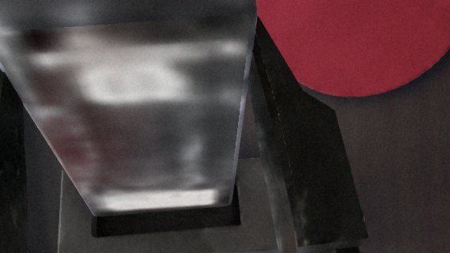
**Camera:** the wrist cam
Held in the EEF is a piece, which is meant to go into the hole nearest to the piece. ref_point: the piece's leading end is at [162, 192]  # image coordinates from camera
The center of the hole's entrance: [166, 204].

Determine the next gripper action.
Shift the piece 5 mm towards the camera. Then guide it straight in.
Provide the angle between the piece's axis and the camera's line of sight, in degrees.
21.4°
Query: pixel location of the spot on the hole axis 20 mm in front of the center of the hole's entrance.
[162, 184]
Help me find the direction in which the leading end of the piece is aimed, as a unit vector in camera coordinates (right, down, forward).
[0.00, 0.40, 0.92]
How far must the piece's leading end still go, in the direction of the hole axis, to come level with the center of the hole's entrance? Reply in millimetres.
2 mm
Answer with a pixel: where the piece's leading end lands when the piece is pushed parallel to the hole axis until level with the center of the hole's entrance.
[162, 194]
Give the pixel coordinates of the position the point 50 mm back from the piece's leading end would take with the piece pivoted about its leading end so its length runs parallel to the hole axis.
[149, 130]
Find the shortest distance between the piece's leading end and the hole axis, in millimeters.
5 mm
